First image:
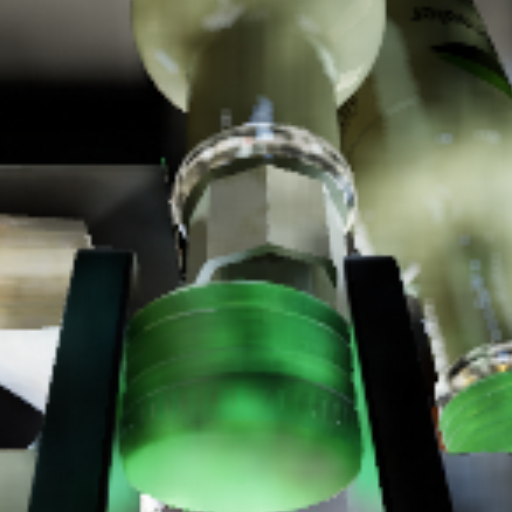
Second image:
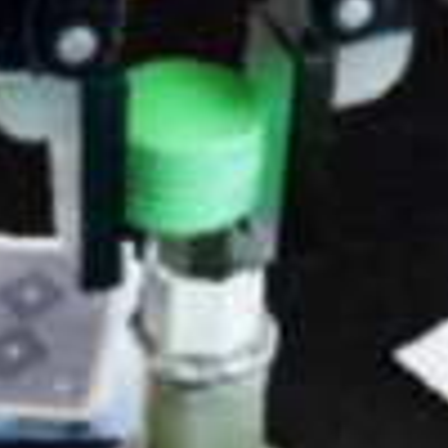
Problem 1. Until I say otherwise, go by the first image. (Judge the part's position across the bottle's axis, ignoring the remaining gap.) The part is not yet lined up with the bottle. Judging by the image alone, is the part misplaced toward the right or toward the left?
Toward the left

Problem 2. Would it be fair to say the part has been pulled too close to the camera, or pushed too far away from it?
pulled

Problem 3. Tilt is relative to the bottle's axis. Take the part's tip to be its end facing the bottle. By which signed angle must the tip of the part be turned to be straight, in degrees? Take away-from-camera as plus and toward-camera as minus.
+5°

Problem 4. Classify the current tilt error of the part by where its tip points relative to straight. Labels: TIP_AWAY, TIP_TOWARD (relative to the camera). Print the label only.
TIP_TOWARD

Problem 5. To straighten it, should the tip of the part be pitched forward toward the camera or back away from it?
The tip should be pitched back away from the camera.
